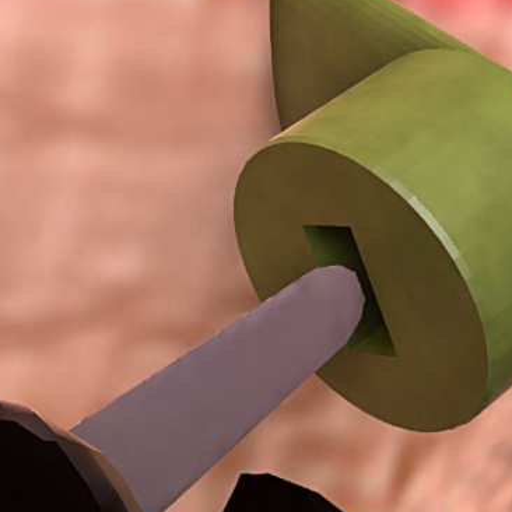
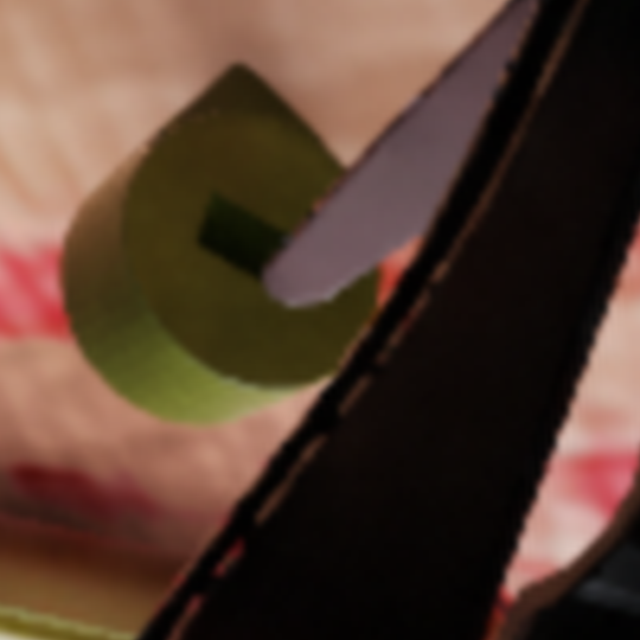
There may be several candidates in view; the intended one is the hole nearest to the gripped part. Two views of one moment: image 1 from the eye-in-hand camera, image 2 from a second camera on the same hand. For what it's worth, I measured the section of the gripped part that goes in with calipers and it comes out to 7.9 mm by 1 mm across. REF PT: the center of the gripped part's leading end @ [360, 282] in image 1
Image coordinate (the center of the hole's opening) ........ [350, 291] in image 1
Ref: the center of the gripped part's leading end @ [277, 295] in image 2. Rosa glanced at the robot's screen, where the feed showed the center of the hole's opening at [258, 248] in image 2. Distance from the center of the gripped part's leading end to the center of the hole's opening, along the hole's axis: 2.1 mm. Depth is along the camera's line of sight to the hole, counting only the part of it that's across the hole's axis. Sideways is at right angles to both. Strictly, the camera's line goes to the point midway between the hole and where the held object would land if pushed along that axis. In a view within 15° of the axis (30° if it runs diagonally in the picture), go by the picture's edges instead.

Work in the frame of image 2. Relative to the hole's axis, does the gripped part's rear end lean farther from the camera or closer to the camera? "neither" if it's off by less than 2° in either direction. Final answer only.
Farther

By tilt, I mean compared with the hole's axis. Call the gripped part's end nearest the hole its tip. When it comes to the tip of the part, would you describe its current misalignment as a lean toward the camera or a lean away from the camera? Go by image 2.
Toward

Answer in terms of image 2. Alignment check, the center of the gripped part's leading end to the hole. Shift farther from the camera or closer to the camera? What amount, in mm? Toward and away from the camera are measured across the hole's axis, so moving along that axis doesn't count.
2.3 mm farther

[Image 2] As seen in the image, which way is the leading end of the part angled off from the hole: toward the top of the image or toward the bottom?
bottom

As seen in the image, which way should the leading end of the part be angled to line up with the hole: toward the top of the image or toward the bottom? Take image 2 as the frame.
top

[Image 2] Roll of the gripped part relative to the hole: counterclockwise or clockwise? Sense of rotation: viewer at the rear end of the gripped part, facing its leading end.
Counterclockwise
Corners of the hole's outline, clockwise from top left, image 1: [300, 221], [350, 226], [399, 361], [349, 350]
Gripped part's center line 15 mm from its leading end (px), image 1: [217, 388]
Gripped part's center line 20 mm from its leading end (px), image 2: [380, 215]
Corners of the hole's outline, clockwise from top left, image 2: [212, 190], [322, 254], [304, 305], [192, 242]
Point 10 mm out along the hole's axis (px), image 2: [307, 218]
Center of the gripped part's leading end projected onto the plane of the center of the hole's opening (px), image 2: [267, 301]
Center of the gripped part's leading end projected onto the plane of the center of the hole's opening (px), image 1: [379, 269]

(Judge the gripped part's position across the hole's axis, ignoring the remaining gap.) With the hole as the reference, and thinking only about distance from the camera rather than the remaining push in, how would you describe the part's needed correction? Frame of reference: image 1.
Further from the camera
